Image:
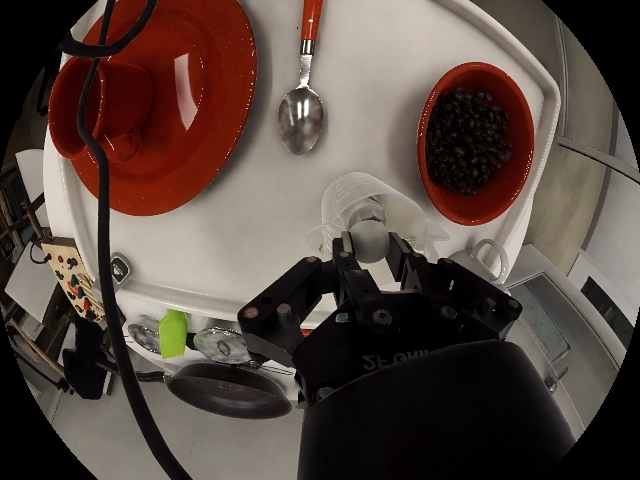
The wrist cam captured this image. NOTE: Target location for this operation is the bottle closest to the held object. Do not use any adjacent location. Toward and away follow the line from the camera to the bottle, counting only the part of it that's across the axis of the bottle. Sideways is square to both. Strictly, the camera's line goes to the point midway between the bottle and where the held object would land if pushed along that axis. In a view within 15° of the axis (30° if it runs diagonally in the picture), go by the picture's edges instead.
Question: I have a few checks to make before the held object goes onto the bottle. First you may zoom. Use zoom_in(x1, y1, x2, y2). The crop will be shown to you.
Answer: zoom_in(320, 190, 420, 290)
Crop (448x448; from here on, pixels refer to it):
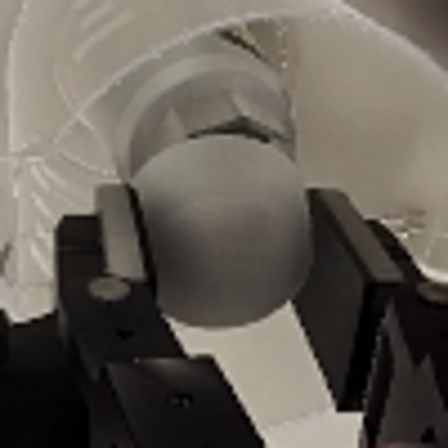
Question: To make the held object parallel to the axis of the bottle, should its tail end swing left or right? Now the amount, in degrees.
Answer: 11 degrees right
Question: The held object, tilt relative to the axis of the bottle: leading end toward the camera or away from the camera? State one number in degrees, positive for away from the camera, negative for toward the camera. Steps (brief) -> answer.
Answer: Leading end at [214, 212]
10 mm back along its center line: [222, 252]
If it were straight, that would be at [231, 243]
The difference has a component of 4.0 px away from the camera
At about 4.94 px/mm, that's 4.0 / 4.94 = 0.8 mm
Its tail end leans asin(0.8 / 10) = 5° that way, so its leading end points toward the camera
Answer: -5
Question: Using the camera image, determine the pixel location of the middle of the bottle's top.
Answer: [231, 184]
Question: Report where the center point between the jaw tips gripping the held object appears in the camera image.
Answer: [211, 240]
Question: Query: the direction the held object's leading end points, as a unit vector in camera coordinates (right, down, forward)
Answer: [0.03, -0.65, 0.76]
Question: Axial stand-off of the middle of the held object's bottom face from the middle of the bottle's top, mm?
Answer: 6.2 mm
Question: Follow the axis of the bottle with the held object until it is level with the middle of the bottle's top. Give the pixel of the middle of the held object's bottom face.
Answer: [205, 194]
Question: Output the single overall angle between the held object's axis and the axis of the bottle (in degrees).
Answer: 12
